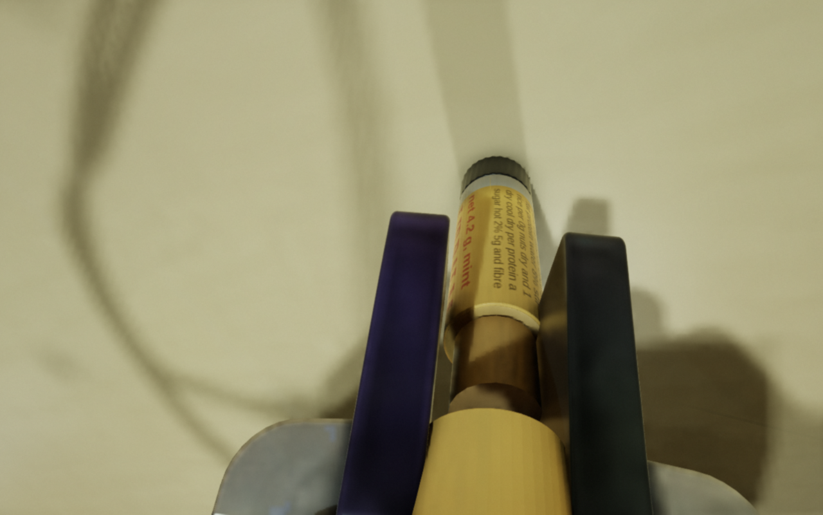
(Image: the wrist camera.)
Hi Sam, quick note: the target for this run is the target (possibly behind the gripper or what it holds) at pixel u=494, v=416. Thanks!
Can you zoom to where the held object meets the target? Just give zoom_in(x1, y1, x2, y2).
zoom_in(240, 135, 620, 515)
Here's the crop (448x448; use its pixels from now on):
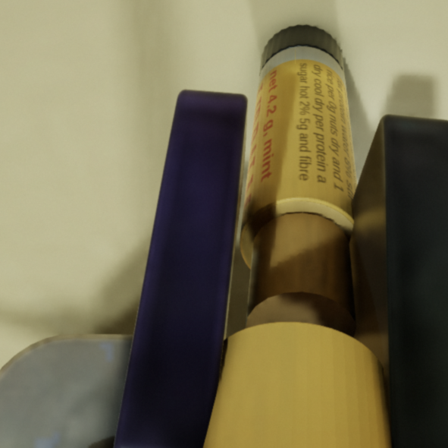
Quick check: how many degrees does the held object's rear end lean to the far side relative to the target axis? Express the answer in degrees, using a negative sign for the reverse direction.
3
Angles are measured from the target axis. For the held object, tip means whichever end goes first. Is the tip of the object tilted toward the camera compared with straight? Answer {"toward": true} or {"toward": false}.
{"toward": true}
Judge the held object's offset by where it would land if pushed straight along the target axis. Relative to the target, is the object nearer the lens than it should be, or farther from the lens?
Nearer
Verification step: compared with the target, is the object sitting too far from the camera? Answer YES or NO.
NO
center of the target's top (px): x=300, y=332
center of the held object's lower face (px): x=294, y=377
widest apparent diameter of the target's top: 111 px
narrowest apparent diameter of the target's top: 76 px
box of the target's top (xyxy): [245, 292, 356, 368]
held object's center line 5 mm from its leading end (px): x=293, y=430
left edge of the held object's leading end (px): x=206, y=371
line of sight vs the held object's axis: 54°
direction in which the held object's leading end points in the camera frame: [0.13, -0.58, 0.80]
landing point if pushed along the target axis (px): x=295, y=286
